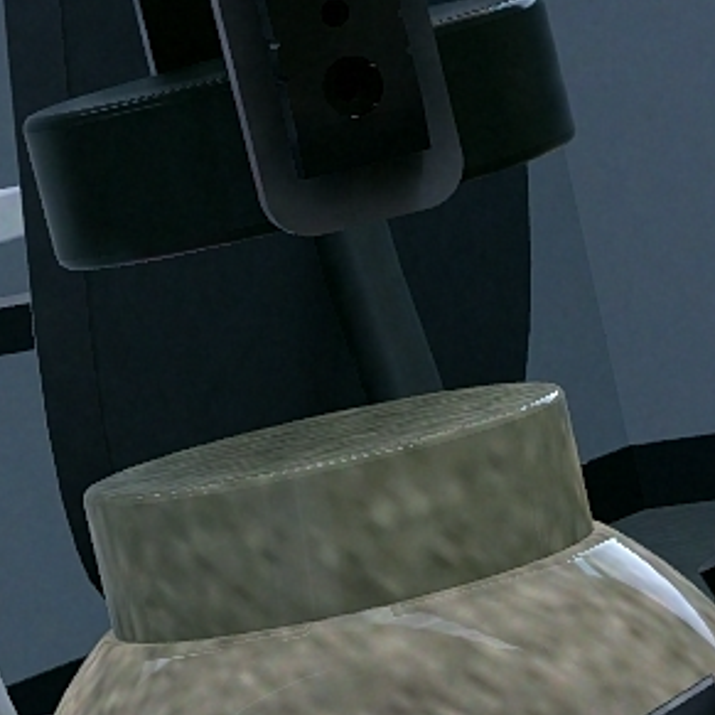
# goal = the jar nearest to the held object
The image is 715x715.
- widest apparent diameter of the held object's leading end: 536 px
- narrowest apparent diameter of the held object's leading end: 37 px

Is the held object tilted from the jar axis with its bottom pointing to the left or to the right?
right

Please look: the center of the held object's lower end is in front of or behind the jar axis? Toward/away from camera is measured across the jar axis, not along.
behind
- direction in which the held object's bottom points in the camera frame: [0.24, 0.96, 0.11]
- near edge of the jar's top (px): [326, 462]
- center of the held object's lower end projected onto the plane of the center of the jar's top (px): [366, 412]
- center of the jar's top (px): [322, 437]
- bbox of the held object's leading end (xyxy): [59, 137, 578, 273]
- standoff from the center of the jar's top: 24.4 mm
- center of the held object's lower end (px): [319, 204]

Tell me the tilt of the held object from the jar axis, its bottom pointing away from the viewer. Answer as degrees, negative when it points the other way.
0
